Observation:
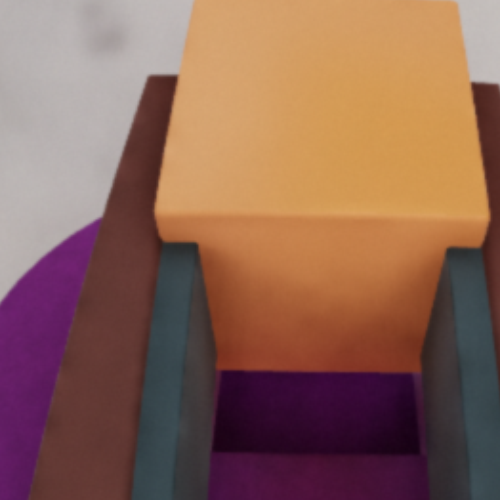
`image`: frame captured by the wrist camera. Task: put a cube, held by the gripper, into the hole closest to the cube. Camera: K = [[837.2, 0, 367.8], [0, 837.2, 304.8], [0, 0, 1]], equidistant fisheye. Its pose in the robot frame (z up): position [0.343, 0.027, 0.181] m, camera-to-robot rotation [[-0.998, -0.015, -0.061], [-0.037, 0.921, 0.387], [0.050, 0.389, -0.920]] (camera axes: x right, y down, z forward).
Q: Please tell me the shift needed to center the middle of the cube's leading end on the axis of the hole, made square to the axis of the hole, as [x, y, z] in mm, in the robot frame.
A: [0.1, 0.0, 0.1]
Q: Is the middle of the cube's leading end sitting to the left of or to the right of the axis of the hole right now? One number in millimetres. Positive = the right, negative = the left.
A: 0.1
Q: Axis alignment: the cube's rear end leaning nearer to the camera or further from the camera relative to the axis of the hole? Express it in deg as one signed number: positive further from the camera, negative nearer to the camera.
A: -16
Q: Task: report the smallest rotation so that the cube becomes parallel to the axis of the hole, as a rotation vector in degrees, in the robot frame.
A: [16, 0, 0]
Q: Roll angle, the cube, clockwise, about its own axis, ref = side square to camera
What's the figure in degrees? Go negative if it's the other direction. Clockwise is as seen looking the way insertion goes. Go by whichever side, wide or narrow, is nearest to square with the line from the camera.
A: -1
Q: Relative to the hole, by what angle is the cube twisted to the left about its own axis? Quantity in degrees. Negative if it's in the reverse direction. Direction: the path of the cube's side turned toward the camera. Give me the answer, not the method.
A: 0
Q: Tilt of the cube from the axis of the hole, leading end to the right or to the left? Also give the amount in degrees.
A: 0°
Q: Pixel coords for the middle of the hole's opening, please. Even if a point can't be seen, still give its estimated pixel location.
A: [317, 357]
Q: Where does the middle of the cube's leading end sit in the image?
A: [319, 260]
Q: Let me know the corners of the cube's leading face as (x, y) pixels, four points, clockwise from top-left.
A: [212, 164], [428, 168], [445, 374], [190, 371]
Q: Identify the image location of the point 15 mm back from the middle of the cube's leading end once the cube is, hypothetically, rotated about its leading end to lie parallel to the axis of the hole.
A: [321, 149]
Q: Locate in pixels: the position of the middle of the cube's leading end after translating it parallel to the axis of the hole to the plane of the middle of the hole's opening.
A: [317, 357]
